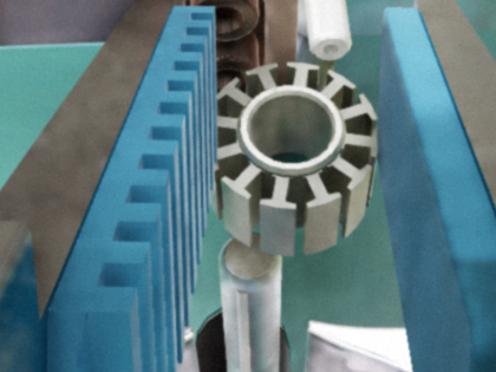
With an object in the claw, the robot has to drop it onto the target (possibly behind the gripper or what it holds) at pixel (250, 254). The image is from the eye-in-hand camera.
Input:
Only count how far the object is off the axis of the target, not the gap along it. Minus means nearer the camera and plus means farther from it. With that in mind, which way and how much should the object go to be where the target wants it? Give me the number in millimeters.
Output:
-2.1 mm
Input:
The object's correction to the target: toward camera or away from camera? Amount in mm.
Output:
Toward camera, 2.1 mm.
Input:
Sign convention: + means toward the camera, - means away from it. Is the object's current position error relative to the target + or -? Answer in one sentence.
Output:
The error is -.
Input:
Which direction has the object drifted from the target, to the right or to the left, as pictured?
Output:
It has drifted to the right.
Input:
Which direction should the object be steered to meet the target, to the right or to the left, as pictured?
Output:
It should be steered to the left.
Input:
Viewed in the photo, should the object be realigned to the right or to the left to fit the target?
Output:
Left
